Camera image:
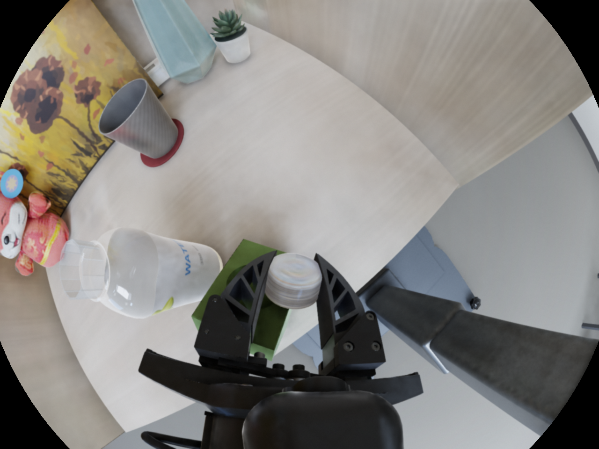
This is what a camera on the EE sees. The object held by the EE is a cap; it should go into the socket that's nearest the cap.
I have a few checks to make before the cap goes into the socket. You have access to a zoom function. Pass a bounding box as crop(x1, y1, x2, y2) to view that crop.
crop(200, 160, 410, 370)
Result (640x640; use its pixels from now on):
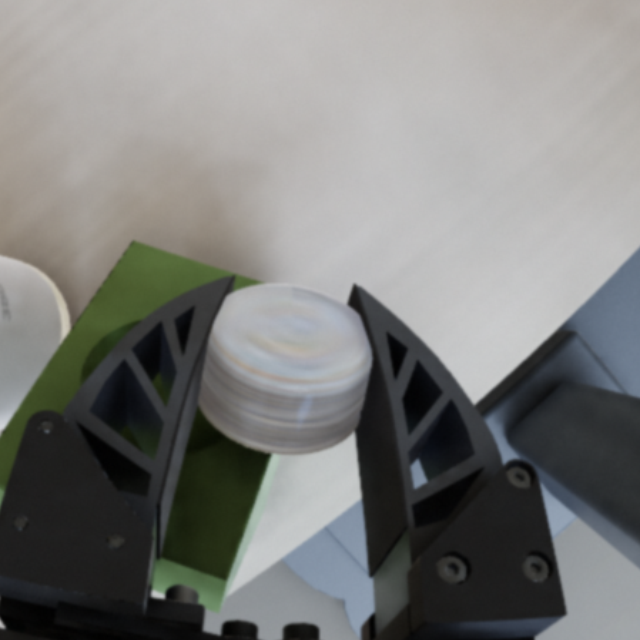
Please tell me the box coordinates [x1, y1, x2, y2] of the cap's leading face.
[194, 343, 362, 457]
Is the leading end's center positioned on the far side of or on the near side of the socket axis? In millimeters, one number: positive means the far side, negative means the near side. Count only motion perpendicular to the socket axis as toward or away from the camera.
-6.9
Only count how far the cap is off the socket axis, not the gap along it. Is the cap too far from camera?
No
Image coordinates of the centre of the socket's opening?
x=165, y=381
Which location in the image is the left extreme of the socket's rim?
x=82, y=366
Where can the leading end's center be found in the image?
x=279, y=395
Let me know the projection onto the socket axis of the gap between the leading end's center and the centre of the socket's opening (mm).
10.9
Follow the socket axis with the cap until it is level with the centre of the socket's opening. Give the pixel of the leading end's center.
x=273, y=419
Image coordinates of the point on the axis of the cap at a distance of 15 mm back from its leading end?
x=288, y=347
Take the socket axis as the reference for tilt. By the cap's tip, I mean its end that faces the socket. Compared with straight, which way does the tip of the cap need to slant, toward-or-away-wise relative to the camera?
Away from the camera
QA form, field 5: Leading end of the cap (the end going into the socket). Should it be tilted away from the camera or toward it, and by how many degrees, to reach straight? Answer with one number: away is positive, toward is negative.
12.1°
